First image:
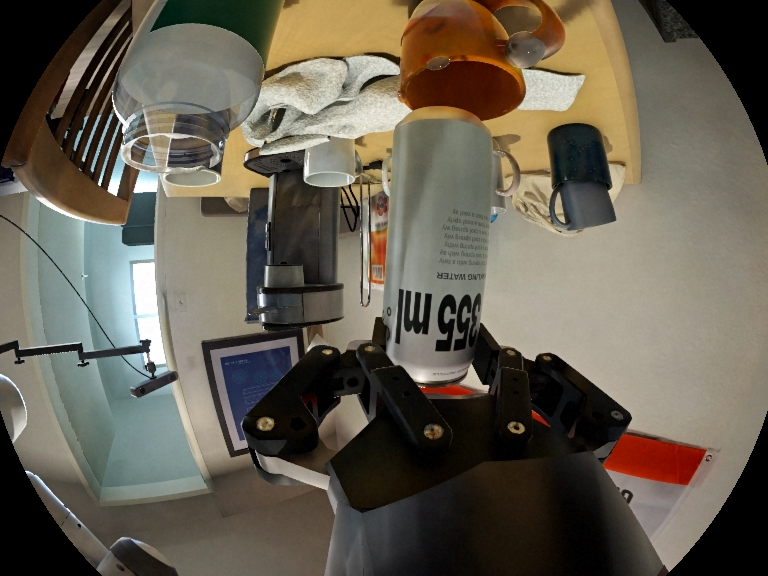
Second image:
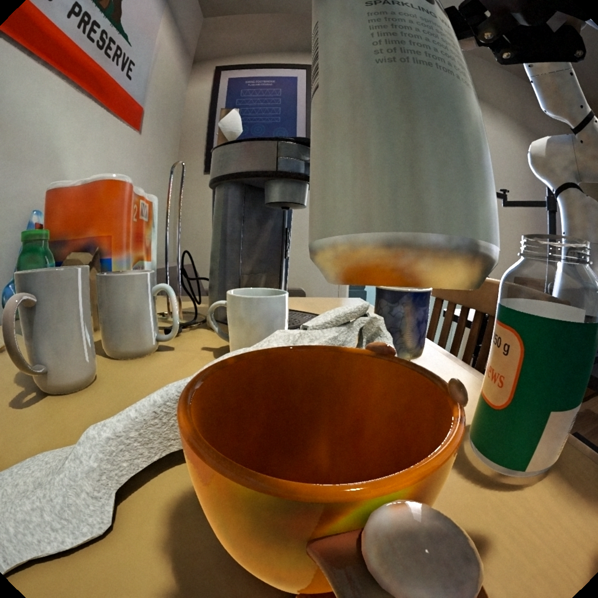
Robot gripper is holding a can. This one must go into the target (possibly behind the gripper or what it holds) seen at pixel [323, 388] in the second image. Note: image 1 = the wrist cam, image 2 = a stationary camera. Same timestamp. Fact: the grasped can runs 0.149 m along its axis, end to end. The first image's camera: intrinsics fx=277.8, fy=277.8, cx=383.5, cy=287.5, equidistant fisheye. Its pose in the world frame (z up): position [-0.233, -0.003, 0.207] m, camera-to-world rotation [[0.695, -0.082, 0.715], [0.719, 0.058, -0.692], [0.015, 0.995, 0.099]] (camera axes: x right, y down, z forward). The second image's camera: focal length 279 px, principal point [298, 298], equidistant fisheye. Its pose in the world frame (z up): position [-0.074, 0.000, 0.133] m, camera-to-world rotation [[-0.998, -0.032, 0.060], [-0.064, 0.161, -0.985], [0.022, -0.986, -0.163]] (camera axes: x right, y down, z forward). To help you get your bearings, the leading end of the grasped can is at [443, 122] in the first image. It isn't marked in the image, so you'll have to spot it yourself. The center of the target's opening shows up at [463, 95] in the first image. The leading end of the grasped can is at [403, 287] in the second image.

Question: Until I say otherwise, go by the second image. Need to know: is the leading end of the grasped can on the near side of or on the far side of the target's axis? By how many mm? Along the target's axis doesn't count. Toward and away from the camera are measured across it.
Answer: far side, 9.2 mm
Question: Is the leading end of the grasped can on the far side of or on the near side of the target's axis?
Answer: far side
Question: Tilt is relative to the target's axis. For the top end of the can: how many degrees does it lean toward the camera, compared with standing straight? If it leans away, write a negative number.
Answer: -5.9°
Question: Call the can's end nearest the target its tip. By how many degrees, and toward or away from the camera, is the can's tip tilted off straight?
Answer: 5.9 degrees, toward the camera.
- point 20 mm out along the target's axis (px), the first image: [466, 119]
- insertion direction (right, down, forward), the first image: [-0.02, -0.99, -0.10]
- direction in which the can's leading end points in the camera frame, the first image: [0.06, -0.98, -0.17]
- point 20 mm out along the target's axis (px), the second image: [327, 325]
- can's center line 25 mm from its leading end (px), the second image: [403, 206]
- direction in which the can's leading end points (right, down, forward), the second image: [-0.03, 1.00, 0.06]
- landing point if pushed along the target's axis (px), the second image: [392, 381]
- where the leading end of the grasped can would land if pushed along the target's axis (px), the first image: [439, 82]
